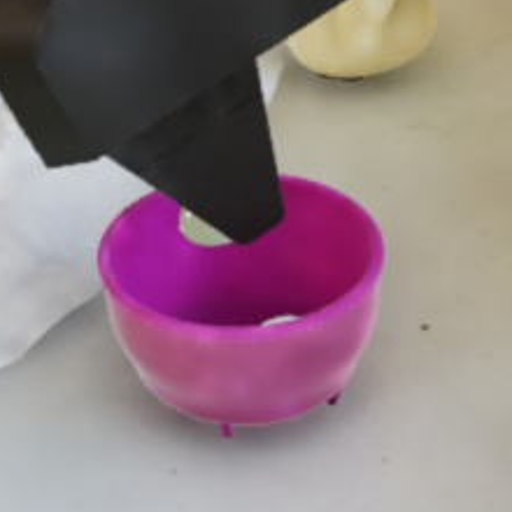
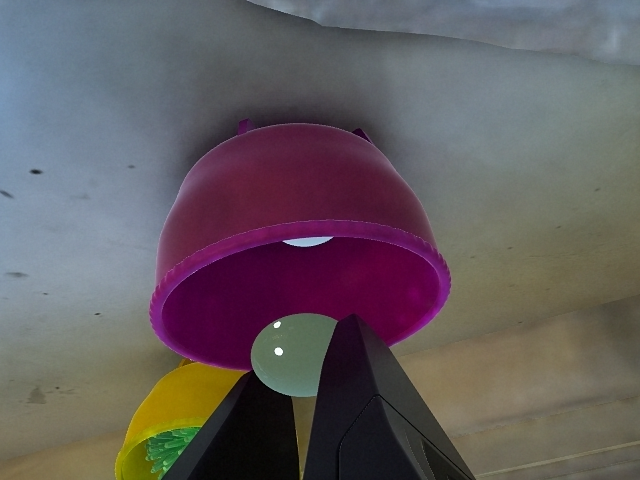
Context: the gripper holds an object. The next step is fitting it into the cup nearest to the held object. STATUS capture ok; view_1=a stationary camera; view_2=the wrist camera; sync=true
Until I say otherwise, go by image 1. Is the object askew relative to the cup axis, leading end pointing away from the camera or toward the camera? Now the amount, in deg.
1° toward

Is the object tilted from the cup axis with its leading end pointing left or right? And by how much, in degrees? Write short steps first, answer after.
Leading end at (232, 220)
10 mm back along its center line: (212, 182)
If it were straight, that would be at (229, 179)
The difference has a component of 16.6 px left
At about 4.99 px/mm, that's 16.6 / 4.99 = 3.3 mm
Its back end leans asin(3.3 / 10) = 19° that way, so its leading end points right
Final answer: 19° right
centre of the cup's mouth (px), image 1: (237, 244)
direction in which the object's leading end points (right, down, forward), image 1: [0.47, 0.79, 0.40]
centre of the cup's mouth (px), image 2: (304, 315)
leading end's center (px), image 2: (304, 344)
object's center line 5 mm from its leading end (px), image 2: (305, 364)
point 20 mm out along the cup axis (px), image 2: (316, 414)
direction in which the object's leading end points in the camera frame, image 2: [-0.06, -0.62, 0.79]
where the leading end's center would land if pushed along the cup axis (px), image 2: (300, 313)
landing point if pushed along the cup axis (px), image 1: (233, 246)
